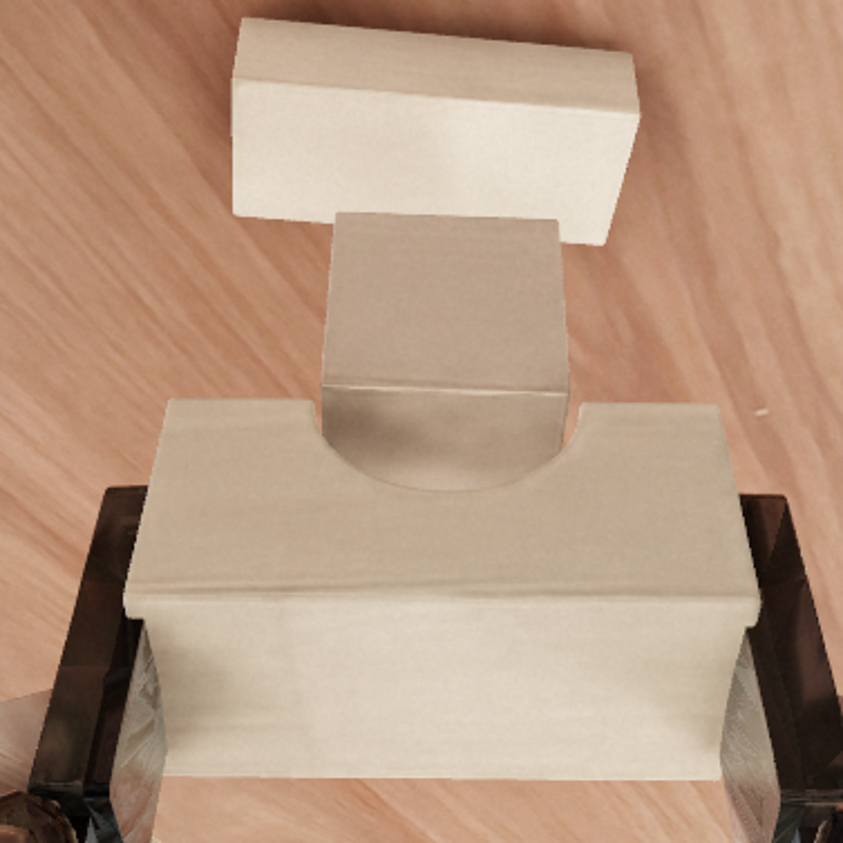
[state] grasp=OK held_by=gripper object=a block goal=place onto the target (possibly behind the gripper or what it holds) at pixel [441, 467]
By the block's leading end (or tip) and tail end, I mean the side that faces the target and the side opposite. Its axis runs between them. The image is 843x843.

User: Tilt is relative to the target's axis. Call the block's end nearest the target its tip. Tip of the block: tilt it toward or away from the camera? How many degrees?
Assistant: Toward, 11°
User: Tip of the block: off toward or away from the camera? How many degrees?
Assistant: Away, 11°
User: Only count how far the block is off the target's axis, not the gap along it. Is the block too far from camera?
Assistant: No
